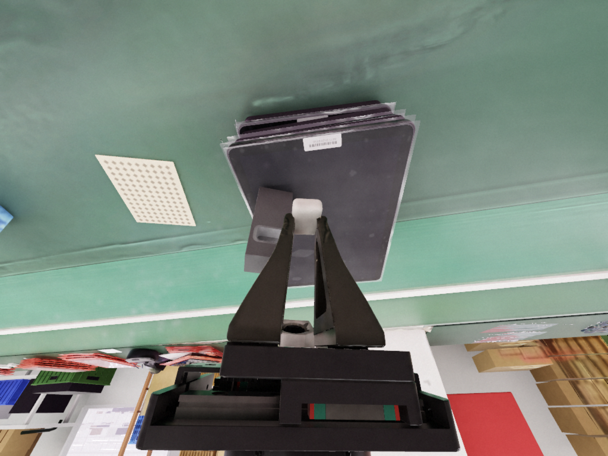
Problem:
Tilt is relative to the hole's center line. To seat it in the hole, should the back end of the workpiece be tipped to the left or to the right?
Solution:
right
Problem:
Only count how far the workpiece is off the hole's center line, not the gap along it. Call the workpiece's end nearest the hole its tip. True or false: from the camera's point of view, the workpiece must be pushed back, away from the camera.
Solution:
True
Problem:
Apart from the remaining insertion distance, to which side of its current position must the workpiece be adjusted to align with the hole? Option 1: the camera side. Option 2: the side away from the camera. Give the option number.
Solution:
2
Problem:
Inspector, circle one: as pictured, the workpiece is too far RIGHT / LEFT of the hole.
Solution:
Right
